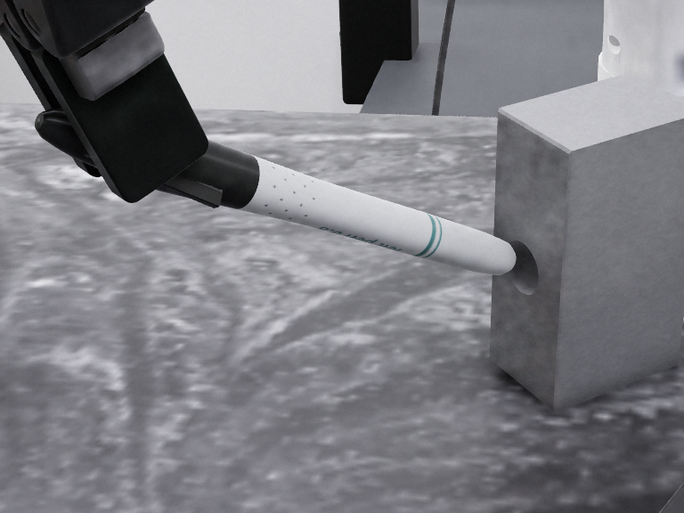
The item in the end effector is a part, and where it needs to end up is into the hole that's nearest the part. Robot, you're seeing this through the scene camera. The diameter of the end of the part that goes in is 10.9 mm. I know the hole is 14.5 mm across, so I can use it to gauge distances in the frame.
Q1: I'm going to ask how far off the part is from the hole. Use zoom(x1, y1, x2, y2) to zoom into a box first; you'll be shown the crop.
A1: zoom(400, 220, 570, 390)
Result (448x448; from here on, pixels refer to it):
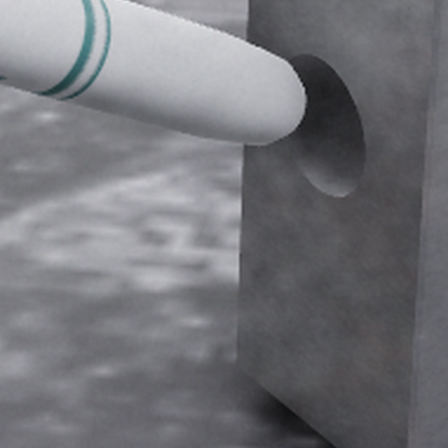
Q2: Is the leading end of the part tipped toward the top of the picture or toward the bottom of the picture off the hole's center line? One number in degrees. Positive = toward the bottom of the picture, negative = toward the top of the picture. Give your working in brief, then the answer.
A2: Leading end at [286, 107]
30 mm back along its center line: [68, 41]
If it were straight, that would be at [26, 192]
The difference has a component of 128.6 px toward the top of the picture
At about 10.67 px/mm, that's 128.6 / 10.67 = 12.1 mm
Its back end leans asin(12.1 / 30) = 24° that way, so its leading end points toward the bottom of the picture
Answer: 24
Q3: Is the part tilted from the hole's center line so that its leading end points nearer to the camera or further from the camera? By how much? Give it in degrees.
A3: Further, 20°
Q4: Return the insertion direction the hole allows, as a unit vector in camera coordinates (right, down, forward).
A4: [0.87, -0.27, 0.42]
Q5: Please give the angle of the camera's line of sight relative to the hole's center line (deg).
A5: 58°
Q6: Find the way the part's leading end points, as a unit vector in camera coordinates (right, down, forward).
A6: [0.75, 0.21, 0.63]
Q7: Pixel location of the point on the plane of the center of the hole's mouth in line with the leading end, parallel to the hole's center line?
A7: [313, 98]
